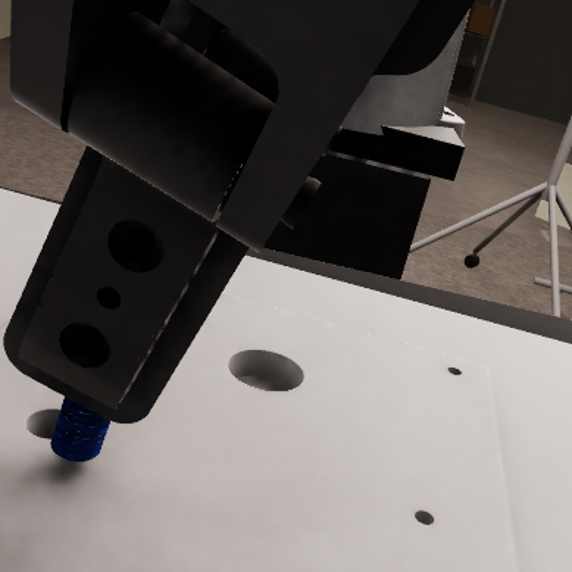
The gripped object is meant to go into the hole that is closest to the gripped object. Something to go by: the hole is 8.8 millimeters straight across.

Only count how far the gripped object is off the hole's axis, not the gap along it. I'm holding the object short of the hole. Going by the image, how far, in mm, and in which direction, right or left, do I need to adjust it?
4 mm, left

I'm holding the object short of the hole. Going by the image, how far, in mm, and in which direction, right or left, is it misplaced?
4 mm, right

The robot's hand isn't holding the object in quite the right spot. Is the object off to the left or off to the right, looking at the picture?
It's off to the right.

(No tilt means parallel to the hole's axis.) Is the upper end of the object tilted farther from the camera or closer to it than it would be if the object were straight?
closer

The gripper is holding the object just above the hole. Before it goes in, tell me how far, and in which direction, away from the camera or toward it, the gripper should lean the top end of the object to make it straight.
4 degrees, away from the camera

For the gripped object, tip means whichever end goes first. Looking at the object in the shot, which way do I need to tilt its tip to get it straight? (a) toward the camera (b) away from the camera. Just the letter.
a

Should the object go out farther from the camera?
Yes

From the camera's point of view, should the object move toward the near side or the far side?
Toward the far side.

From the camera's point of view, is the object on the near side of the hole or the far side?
The near side.

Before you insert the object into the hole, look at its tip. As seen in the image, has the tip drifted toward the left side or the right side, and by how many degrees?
The left side, 9 degrees
